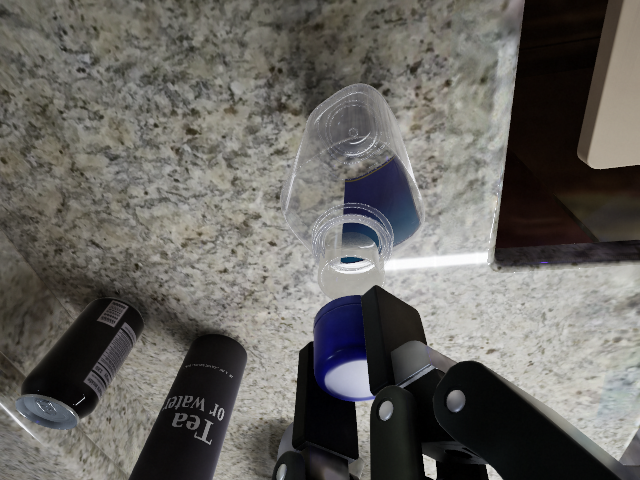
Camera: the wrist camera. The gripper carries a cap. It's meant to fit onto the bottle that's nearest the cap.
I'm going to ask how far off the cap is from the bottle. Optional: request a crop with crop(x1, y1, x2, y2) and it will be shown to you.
crop(260, 200, 490, 430)
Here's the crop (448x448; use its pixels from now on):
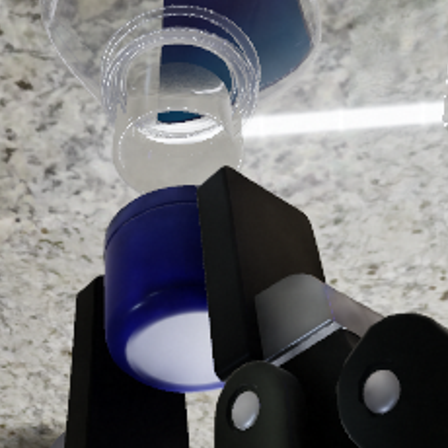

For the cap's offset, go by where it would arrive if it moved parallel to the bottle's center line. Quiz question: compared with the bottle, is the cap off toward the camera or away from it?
Away from it

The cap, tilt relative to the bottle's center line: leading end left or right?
Left

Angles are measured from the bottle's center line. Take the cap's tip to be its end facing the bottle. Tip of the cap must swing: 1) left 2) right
2

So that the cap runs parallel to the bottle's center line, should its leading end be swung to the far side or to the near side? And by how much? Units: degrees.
1° to the far side

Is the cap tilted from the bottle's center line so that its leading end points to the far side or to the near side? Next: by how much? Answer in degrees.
1° to the near side

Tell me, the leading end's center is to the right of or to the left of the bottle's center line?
Right

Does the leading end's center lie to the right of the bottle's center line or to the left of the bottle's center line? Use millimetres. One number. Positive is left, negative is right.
-1.3

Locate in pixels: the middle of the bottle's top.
(177, 155)

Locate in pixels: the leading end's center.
(183, 241)

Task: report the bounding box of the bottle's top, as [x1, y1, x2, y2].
[111, 102, 244, 203]

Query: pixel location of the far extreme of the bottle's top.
(177, 203)

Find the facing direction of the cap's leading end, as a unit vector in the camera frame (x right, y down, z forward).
[-0.01, -0.58, 0.82]

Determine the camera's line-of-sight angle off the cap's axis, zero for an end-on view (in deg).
49

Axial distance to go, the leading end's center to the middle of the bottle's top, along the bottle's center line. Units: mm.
8.3 mm

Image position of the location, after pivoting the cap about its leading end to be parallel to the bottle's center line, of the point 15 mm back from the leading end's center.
(183, 307)

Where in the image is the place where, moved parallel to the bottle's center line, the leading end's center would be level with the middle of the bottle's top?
(183, 210)

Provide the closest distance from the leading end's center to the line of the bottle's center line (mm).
14.6
